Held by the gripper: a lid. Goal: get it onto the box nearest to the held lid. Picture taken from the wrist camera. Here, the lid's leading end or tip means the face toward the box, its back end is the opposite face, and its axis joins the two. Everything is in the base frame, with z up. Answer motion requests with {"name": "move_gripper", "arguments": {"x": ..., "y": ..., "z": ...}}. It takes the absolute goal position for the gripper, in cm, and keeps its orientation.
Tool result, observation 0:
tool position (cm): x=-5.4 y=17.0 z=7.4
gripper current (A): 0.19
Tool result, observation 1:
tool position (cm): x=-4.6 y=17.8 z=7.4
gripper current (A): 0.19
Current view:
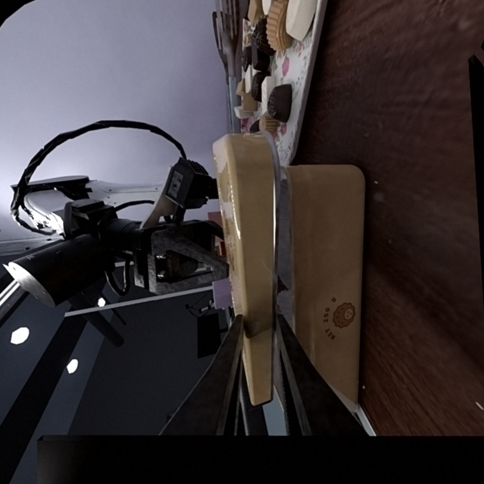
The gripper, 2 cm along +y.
{"name": "move_gripper", "arguments": {"x": -4.6, "y": 19.8, "z": 7.4}}

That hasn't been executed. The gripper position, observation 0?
x=-5.4 y=17.0 z=7.4
